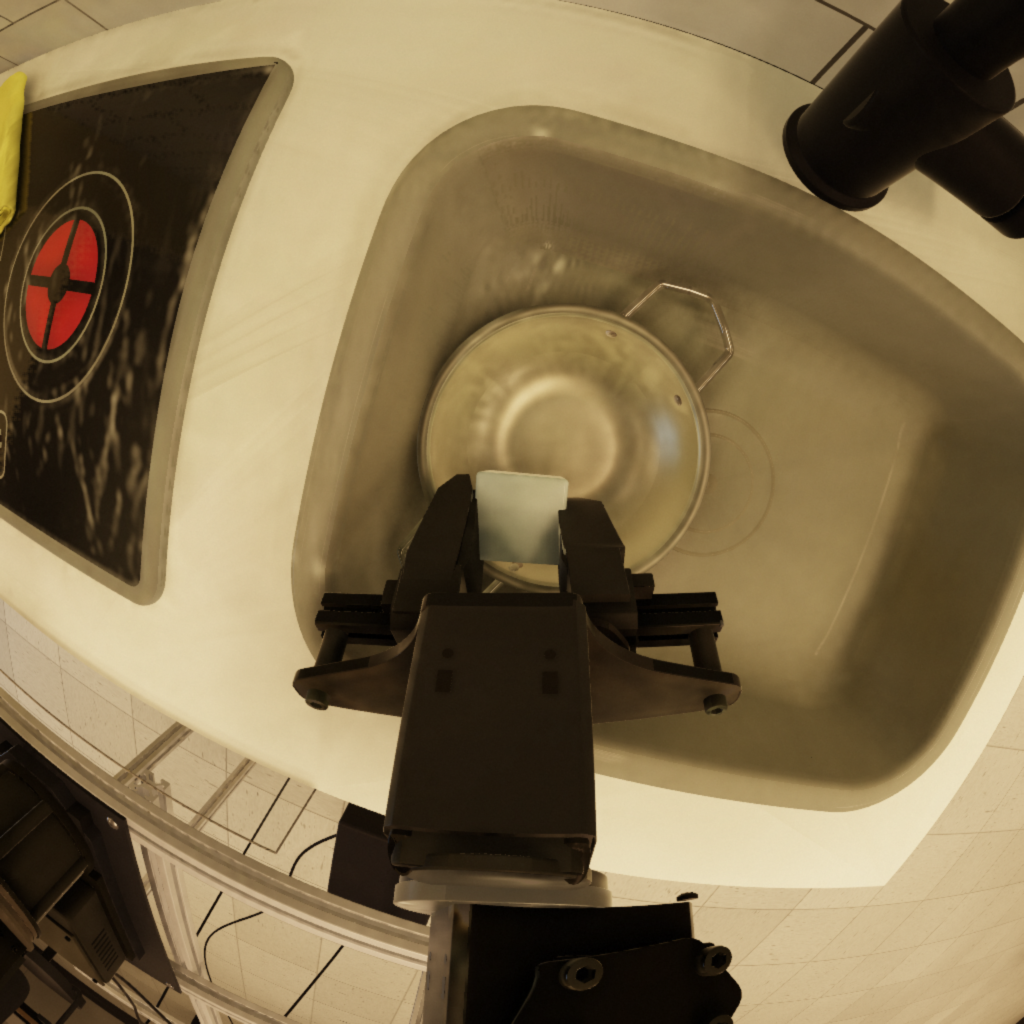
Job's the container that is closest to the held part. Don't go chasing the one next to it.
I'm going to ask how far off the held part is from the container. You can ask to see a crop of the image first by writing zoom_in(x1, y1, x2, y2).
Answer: zoom_in(190, 230, 740, 780)
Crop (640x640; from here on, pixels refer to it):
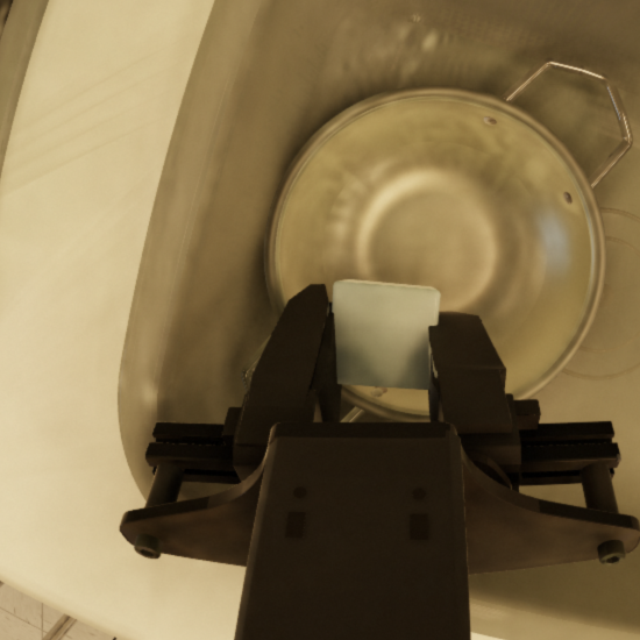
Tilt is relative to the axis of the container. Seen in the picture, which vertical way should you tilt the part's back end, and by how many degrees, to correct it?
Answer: Down, 4°
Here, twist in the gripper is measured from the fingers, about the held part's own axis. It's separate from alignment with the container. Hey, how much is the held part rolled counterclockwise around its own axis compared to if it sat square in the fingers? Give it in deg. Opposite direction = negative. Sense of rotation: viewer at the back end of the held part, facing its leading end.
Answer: -5
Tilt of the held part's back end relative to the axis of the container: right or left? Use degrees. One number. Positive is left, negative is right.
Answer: -1
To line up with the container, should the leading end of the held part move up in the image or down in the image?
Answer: up
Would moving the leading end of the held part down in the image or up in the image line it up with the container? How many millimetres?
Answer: 18 mm up
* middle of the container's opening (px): (434, 258)
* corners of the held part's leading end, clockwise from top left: (345, 279), (435, 285), (429, 371), (340, 364)
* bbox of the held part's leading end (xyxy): [340, 279, 435, 371]
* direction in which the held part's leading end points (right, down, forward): [0.06, -0.12, 0.99]
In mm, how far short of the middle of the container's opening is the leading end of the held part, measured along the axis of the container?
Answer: Hard to tell when looking along the axis: probably 0 to 16 mm. A side view would settle it.
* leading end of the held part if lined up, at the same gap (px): (435, 260)
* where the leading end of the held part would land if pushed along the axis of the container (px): (389, 320)
